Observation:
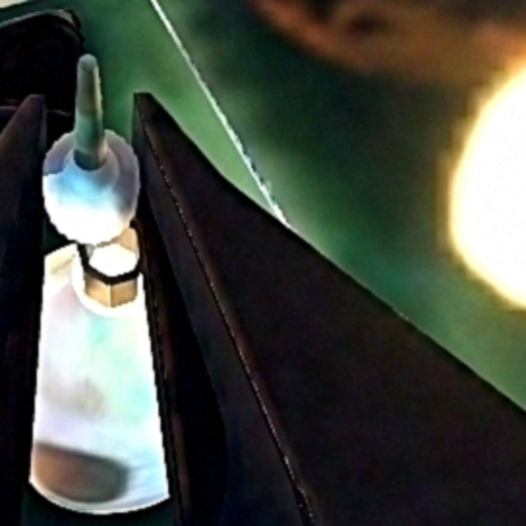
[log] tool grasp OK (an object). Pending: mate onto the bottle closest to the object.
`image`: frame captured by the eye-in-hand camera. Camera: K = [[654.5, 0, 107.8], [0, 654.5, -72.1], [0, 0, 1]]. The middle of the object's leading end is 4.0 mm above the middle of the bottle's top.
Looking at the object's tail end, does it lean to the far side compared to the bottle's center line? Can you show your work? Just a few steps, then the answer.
If it were straight, the object would be seen about 32° from end-on
It's seen about 18° from end-on
Its tail end leans 32 - 18 = 14° to the near side, so its leading end points to the far side
Final answer: No
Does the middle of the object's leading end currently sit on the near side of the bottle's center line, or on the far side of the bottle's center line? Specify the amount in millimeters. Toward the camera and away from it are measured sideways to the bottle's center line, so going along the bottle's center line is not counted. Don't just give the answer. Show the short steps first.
Leading end at (91, 194), bottle at (113, 247)
Gap along the axis ≈ 4.0 mm
Pushed straight on, it lands at (91, 206)
Its miss has a component of 41.0 px to the far side
Scale that way ≈ 5.63 px/mm
Offset = 41.0 / 5.63 = 7.3 mm
Final answer: 7.3 mm to the far side
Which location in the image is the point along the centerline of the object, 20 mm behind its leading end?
(89, 149)
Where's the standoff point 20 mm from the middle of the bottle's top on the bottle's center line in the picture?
(114, 177)
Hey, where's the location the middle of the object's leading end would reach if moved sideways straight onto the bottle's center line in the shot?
(113, 235)
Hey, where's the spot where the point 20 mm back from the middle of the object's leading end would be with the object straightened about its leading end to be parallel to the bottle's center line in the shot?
(89, 120)
